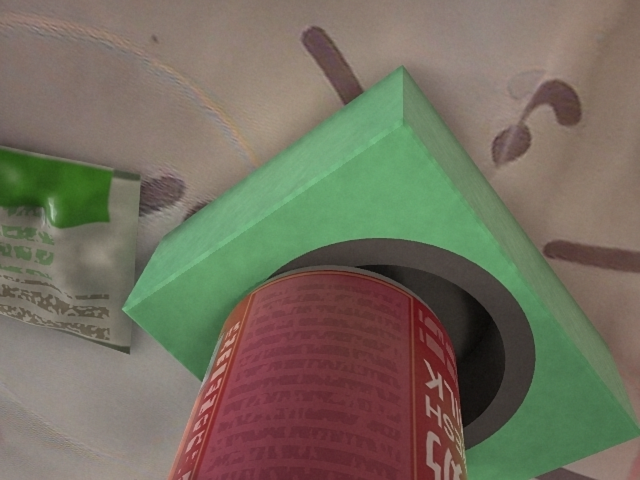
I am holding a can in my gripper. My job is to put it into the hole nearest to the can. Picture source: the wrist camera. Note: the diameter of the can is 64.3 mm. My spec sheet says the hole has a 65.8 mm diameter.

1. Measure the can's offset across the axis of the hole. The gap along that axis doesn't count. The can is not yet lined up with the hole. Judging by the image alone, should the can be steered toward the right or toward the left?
Toward the right
